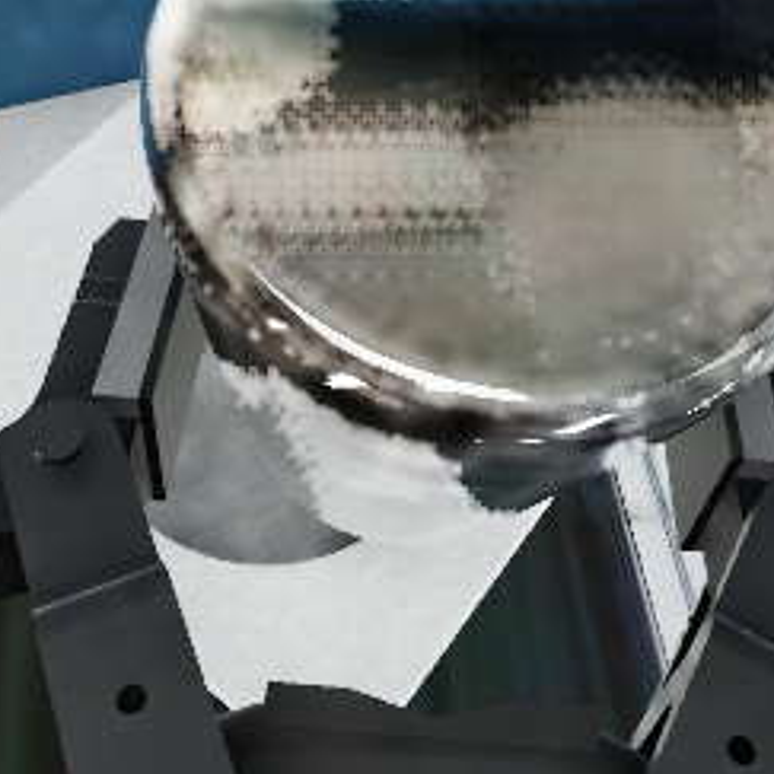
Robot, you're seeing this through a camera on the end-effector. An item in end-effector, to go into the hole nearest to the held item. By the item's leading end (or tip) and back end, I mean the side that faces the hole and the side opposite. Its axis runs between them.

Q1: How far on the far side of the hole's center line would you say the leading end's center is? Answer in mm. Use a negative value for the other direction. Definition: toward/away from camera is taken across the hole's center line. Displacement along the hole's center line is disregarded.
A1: -1.3
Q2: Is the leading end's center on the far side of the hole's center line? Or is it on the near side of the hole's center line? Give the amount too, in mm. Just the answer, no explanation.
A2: near side, 1.3 mm
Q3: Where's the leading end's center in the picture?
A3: (411, 368)
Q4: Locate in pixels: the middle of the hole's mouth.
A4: (275, 370)
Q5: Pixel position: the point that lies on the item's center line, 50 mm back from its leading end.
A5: (456, 239)
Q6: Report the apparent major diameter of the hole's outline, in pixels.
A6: 377 px
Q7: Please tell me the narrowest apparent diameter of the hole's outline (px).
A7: 359 px
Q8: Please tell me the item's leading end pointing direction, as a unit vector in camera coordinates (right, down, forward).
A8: [-0.13, 0.44, 0.89]
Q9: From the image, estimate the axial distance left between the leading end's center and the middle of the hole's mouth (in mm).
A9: 17.3 mm
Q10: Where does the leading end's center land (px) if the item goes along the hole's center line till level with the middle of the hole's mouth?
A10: (400, 398)
